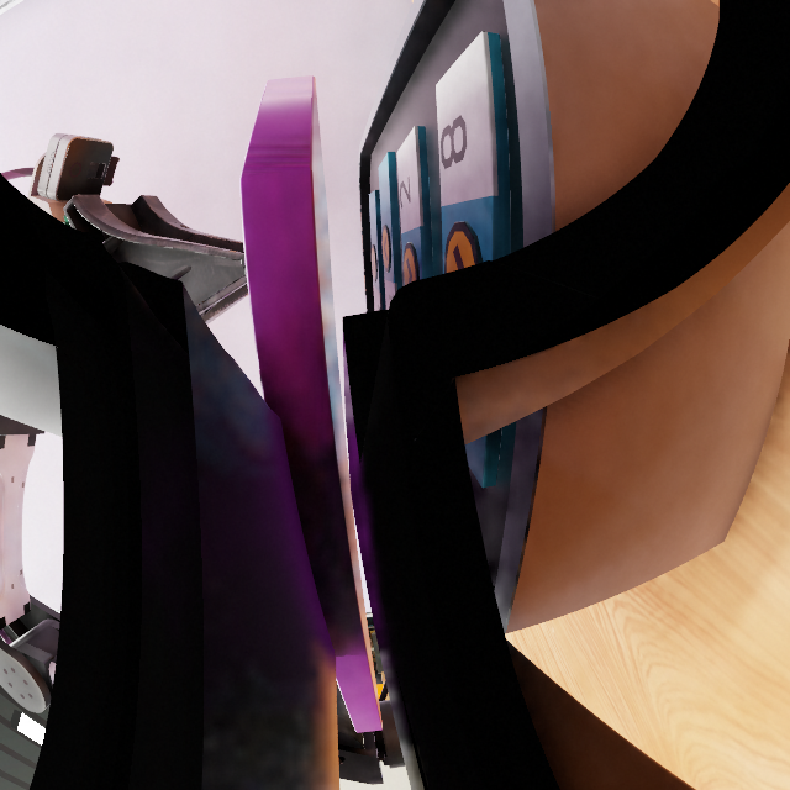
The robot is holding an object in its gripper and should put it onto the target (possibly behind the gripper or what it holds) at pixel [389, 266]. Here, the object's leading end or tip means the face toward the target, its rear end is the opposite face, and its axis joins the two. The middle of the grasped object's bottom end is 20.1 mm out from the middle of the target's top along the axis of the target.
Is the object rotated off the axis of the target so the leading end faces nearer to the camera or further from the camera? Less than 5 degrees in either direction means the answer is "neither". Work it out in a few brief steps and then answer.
If it were straight, the object would be seen about 90° from end-on
It's seen about 90° from end-on
Its rear end leans 90 - 90 = 0°
Answer: neither
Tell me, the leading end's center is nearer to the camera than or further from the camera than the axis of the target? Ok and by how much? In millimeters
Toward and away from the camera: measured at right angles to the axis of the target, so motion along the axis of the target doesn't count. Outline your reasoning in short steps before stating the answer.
Leading end at (337, 369), target at (389, 266)
Gap along the axis ≈ 20.1 mm
Pushed straight on, it lands at (393, 363)
Its miss has a component of 2.9 px further from the camera
Scale that way ≈ 0.43 px/mm
Offset = 2.9 / 0.43 = 6.7 mm
Answer: further, 6.7 mm
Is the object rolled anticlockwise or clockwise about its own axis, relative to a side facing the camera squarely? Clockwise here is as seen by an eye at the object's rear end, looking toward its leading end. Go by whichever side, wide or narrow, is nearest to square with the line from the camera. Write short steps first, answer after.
Across its leading end, its midline runs from (324, 180) to (353, 515)
Square to the camera, that would run from (326, 197) to (356, 540)
So it's rolled about 18° clockwise
Answer: clockwise
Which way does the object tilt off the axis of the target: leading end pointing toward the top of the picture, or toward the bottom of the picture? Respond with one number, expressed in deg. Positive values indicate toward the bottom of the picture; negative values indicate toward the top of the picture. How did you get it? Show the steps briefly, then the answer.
Leading end at (337, 369)
10 mm back along its center line: (309, 372)
If it were straight, that would be at (309, 372)
The difference has a component of 0.3 px toward the top of the picture
At about 2.82 px/mm, that's 0.3 / 2.82 = 0.1 mm
Its rear end leans asin(0.1 / 10) = 1° that way, so its leading end points toward the bottom of the picture
Answer: 1
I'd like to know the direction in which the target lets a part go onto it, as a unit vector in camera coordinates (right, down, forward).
[0.98, -0.11, 0.14]
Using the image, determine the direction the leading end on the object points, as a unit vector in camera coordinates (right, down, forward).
[0.99, -0.09, 0.13]
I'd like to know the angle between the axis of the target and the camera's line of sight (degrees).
81 degrees
